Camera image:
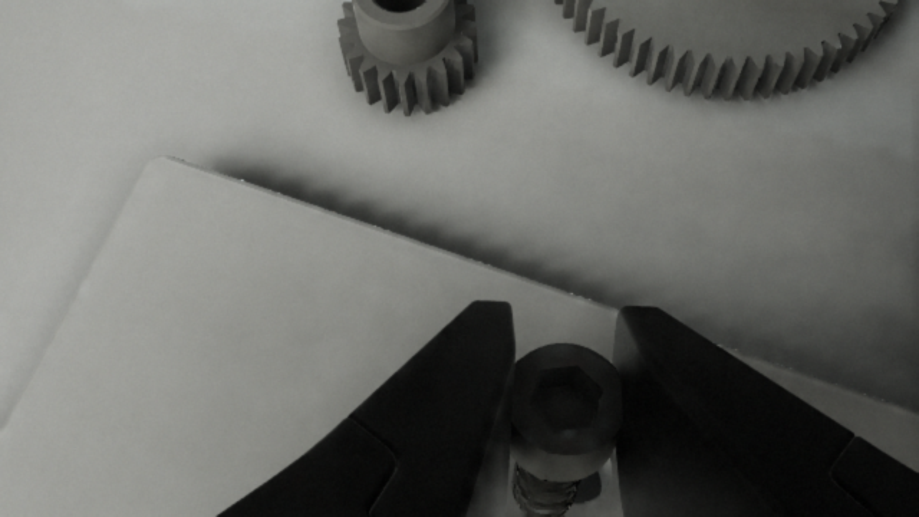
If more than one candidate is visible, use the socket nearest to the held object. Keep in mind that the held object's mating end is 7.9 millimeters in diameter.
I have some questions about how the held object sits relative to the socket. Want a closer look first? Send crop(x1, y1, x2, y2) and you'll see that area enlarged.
crop(440, 287, 670, 517)
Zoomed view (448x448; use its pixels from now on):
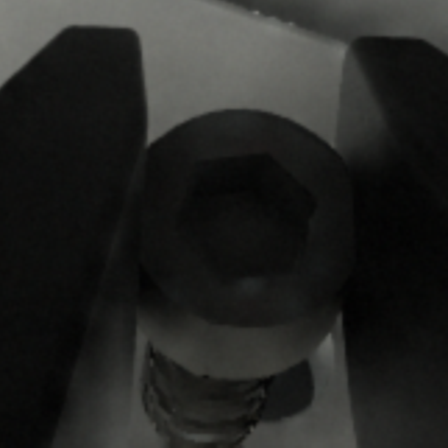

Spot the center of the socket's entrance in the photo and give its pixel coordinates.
(265, 351)

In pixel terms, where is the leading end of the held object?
(201, 392)

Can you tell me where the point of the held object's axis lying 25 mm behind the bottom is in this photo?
(239, 238)

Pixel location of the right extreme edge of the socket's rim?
(332, 351)

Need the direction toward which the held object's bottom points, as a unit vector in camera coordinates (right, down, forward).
[-0.01, 0.51, 0.86]

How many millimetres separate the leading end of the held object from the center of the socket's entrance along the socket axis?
Unclear from nearly end-on: probably 4 to 19 mm. A side view would help.

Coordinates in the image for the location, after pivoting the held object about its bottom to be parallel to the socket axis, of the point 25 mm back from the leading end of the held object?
(219, 315)

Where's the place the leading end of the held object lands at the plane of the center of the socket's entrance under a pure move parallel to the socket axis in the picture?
(197, 411)

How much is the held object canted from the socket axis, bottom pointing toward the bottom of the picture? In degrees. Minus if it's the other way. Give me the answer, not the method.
9

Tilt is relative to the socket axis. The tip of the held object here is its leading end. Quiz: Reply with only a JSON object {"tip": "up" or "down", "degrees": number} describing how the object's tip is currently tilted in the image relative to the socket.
{"tip": "down", "degrees": 9}

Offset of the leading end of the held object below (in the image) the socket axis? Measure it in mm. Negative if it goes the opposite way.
3.9

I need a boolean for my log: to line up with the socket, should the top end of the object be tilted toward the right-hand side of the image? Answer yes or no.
no

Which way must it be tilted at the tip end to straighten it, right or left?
right
